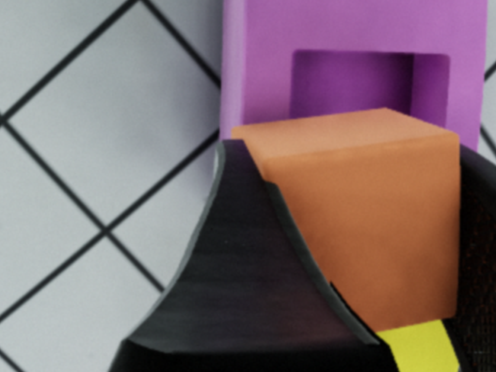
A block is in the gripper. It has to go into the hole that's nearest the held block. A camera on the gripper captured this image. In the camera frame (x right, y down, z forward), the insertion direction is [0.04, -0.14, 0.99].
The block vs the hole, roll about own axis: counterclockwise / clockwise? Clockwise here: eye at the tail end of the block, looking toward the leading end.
counterclockwise
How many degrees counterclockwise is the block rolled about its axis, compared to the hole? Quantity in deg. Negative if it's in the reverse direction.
7
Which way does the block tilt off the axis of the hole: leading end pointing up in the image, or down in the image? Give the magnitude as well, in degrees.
down, 1 degree
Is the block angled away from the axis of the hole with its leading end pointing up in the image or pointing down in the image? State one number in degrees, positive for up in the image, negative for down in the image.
-1
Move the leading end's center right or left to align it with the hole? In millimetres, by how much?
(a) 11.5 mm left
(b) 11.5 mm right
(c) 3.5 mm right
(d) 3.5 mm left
b
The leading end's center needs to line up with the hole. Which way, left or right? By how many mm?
right, 11.5 mm
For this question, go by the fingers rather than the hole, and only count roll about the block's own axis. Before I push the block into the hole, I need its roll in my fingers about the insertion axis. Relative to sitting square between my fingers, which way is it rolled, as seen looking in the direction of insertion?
Counterclockwise
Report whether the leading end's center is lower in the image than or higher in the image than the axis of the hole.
lower
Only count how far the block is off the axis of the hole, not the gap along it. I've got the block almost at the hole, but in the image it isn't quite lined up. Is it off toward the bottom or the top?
bottom
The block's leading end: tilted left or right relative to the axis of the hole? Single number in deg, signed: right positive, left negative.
-1
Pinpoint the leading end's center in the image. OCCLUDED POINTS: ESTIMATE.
(315, 195)
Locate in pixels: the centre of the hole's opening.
(369, 135)
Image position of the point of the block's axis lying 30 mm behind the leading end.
(363, 239)
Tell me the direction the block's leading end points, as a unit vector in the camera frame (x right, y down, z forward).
[0.03, -0.11, 0.99]
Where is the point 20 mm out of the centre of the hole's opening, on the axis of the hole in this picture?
(405, 156)
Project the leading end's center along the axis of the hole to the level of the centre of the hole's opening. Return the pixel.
(314, 194)
